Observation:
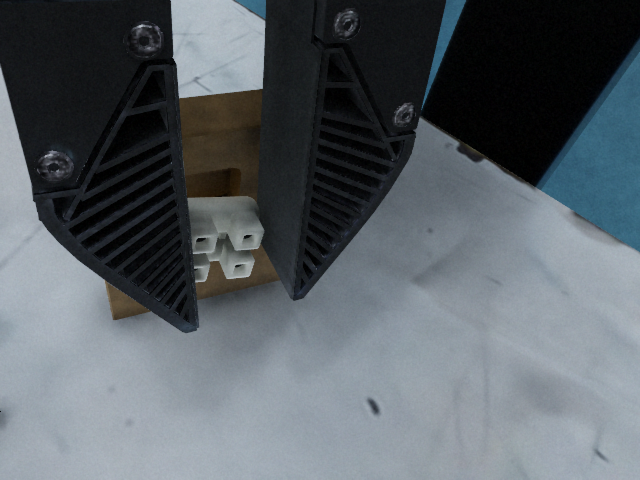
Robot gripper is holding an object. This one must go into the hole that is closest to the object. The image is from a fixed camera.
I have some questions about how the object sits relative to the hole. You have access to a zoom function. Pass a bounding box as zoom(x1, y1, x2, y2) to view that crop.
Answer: zoom(100, 110, 300, 310)
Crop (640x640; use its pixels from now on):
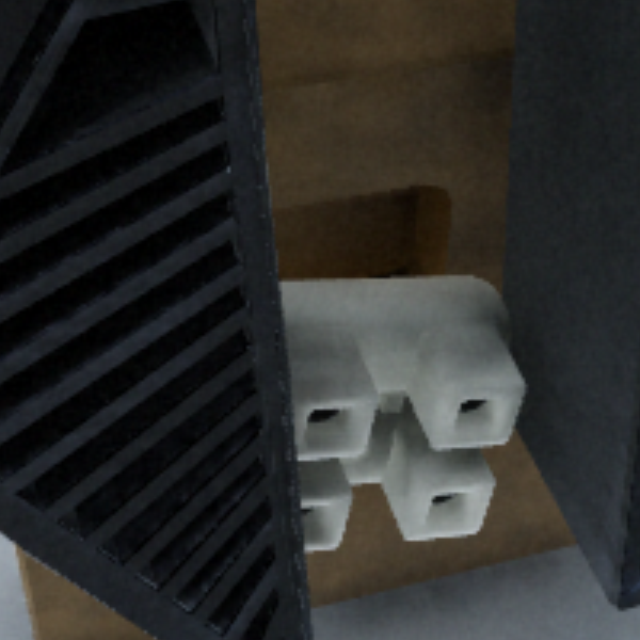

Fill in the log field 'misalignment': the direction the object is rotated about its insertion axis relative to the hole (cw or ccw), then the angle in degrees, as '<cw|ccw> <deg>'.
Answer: cw 11.5

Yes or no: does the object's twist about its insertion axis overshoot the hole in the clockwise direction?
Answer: Yes

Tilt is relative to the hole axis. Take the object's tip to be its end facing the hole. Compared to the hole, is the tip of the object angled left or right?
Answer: Left.

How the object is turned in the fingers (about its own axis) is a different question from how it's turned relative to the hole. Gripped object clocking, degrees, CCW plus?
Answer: -11.1°

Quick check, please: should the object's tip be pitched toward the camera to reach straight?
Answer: Yes

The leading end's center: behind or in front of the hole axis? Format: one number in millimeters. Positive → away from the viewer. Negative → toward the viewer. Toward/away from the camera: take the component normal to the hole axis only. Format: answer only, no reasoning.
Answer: -3

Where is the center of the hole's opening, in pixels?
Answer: (305, 286)

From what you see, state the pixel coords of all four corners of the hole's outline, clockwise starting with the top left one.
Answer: (149, 229), (454, 180), (438, 334), (162, 387)

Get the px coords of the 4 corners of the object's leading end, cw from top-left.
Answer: (221, 273), (490, 266), (445, 419), (191, 437)

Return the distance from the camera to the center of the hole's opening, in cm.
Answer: 16.2 cm

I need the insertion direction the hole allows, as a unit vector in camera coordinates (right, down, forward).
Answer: [-0.38, -0.77, 0.51]

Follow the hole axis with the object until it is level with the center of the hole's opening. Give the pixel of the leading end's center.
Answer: (307, 261)
